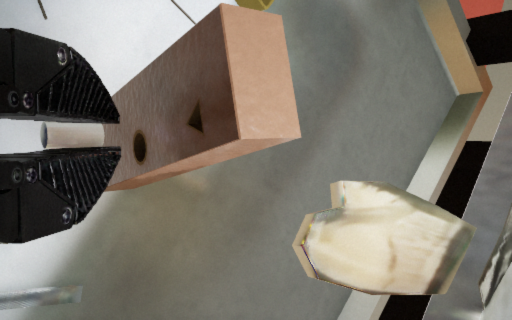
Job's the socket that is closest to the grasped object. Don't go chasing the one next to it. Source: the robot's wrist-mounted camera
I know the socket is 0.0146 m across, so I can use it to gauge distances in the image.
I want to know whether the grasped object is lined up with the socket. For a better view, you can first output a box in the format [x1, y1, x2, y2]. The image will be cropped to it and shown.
[20, 70, 160, 210]
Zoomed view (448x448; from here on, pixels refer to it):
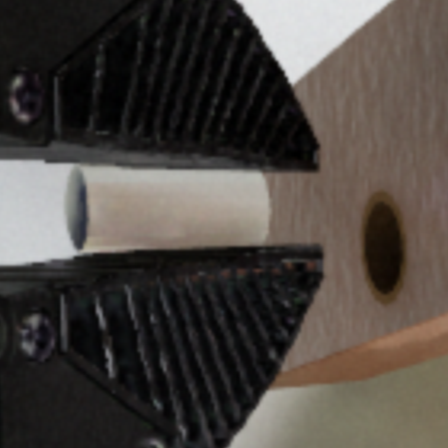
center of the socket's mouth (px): (382, 247)
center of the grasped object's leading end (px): (258, 208)
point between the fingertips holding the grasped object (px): (237, 208)
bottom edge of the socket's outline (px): (384, 294)
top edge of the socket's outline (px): (380, 201)
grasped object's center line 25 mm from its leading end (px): (74, 208)
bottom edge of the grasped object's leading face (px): (259, 248)
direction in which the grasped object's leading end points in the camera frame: [0.77, -0.04, 0.64]
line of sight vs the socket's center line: 67°
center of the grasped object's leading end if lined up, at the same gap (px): (264, 252)
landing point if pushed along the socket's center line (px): (376, 205)
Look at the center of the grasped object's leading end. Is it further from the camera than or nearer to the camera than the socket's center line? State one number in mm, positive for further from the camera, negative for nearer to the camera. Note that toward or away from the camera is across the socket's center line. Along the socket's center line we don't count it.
1.8
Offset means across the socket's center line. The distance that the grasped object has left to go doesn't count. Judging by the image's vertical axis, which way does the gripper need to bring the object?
Down
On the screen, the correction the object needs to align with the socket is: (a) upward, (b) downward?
(b) downward
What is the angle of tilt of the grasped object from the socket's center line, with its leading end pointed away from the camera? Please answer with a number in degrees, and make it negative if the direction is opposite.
1
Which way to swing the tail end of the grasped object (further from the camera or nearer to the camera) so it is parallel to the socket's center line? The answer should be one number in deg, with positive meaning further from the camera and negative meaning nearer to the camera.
1
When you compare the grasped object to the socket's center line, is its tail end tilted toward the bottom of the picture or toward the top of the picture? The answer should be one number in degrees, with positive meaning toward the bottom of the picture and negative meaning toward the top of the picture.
-1
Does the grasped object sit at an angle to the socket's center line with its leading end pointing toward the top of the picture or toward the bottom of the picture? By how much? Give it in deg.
down, 1°
